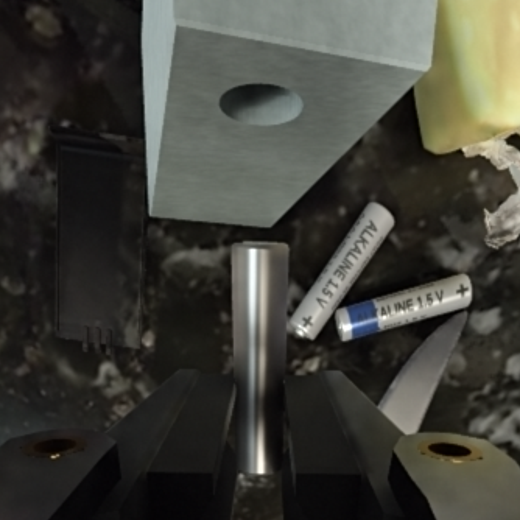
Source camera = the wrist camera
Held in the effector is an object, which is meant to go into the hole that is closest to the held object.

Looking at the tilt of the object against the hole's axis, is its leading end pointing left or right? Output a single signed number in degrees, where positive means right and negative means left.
-1

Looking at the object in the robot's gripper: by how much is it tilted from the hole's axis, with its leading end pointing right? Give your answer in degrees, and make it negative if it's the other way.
-1

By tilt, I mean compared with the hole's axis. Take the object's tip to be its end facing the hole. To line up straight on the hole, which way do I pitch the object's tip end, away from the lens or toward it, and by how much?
Away from the lens, 12°

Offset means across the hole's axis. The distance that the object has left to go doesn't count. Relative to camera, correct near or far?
Far

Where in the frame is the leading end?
[260, 242]

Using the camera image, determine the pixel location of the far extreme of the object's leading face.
[260, 242]

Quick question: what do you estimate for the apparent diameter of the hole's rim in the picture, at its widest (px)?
84 px

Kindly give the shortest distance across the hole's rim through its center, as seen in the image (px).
42 px

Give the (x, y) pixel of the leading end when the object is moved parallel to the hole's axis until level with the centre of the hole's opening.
[262, 85]
